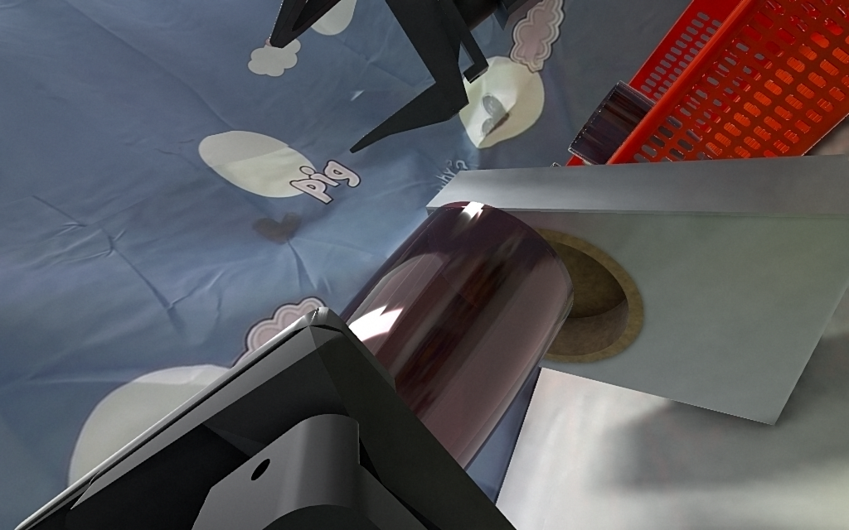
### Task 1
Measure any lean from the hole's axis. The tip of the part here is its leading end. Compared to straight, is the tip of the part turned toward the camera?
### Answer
Yes
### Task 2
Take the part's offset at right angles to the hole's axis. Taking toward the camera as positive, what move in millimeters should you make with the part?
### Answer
-18.3 mm
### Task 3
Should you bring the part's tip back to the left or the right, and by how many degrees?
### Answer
The left, 7°
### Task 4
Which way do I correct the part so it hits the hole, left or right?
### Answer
right
